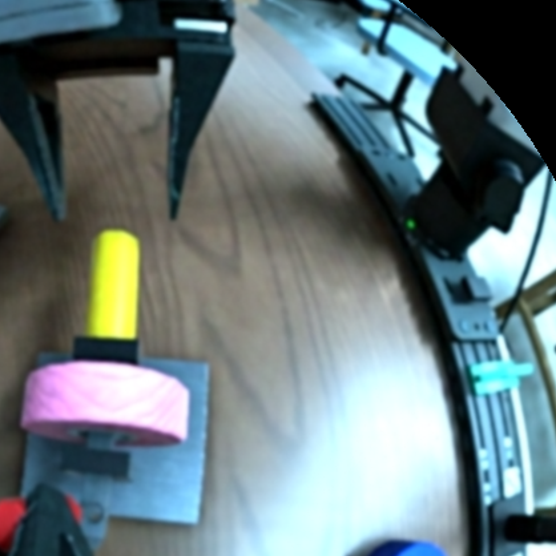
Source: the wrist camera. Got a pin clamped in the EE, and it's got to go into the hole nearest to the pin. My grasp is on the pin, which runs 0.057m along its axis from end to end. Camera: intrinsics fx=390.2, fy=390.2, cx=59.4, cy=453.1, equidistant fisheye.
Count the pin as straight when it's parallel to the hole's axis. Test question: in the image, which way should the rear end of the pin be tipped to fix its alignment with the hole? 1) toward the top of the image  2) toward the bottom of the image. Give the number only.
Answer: 1

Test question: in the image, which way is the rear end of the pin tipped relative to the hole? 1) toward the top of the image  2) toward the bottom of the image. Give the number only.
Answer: 2

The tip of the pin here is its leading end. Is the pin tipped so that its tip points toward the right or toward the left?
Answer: Its tip points toward the right.

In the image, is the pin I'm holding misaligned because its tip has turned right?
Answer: Yes

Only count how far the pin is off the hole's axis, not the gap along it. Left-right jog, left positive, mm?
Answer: 3 mm

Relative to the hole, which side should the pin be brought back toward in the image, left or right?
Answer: Left

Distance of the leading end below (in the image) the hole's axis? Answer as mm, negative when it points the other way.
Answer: -2

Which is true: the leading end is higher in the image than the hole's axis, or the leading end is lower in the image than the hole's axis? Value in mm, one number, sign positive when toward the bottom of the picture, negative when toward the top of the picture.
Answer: -2
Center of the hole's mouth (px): (92, 513)
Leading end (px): (97, 508)
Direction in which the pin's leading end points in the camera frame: [0.53, 0.02, 0.85]
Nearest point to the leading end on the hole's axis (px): (91, 513)
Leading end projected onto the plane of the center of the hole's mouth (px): (99, 507)
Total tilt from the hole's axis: 20.3°
